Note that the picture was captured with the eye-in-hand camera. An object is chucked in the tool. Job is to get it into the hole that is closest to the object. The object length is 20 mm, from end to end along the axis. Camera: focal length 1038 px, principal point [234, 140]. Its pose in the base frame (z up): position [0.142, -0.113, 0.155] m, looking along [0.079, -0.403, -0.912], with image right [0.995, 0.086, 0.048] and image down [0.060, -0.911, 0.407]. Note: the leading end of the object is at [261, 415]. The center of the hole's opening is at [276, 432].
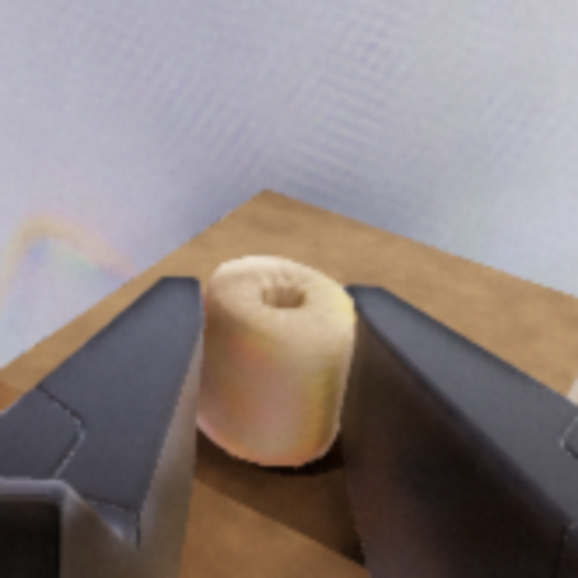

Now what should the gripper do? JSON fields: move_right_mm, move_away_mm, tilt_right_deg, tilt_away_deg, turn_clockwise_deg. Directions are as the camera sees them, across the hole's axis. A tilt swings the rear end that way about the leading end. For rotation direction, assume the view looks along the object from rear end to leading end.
{"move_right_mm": 1.8, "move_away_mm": 2.9, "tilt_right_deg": -2, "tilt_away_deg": 16, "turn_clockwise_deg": 0}
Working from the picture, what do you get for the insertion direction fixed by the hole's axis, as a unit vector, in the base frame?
[0.00, -1.00, 0.00]
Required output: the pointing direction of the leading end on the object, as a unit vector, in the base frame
[0.01, -0.96, -0.28]
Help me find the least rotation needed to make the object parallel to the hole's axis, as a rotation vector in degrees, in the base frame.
[-16, 0, -1]
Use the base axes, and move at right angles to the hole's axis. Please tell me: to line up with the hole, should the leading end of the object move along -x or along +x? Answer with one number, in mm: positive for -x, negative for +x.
-2
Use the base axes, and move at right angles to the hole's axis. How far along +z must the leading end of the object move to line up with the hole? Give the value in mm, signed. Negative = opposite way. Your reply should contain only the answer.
-3
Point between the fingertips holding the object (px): [263, 328]
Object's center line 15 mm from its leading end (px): [276, 325]
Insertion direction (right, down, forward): [-0.09, 0.91, 0.40]
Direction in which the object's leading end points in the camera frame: [-0.08, 0.76, 0.64]
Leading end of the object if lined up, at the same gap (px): [280, 401]
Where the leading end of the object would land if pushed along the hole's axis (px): [257, 447]
